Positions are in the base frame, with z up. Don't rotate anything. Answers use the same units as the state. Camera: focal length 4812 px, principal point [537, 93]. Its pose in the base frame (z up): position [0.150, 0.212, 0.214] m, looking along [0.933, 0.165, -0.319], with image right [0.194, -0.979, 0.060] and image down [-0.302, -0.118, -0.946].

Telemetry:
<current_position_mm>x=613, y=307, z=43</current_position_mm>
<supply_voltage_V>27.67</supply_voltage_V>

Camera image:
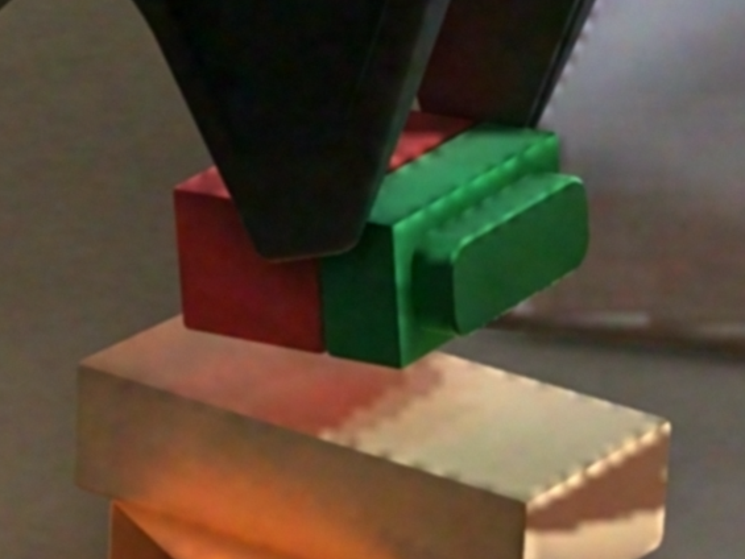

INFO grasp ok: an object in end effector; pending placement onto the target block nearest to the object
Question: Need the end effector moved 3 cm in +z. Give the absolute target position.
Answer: x=613, y=307, z=73
